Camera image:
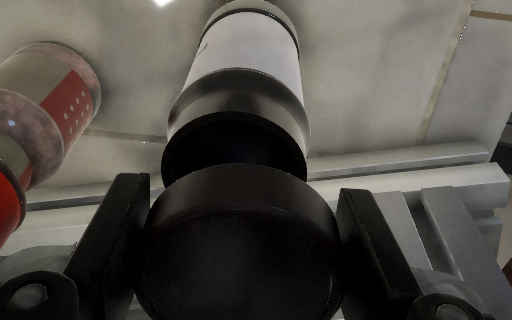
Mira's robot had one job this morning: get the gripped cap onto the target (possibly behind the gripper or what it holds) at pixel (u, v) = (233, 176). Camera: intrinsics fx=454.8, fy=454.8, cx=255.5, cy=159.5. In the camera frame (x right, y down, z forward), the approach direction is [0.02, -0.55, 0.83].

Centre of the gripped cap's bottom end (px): (241, 243)
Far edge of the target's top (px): (229, 231)
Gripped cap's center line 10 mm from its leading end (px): (239, 275)
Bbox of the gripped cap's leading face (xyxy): [144, 162, 338, 307]
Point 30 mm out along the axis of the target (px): (225, 256)
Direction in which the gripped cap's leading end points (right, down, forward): [0.01, -0.54, 0.84]
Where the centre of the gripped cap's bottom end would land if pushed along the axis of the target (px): (245, 182)

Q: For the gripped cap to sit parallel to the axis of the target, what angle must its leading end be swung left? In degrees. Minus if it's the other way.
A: -1

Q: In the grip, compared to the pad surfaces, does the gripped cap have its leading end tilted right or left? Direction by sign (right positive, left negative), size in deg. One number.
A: 1

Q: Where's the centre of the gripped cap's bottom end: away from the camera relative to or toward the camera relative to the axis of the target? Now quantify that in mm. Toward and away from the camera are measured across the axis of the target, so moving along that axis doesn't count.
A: Away, 1.7 mm
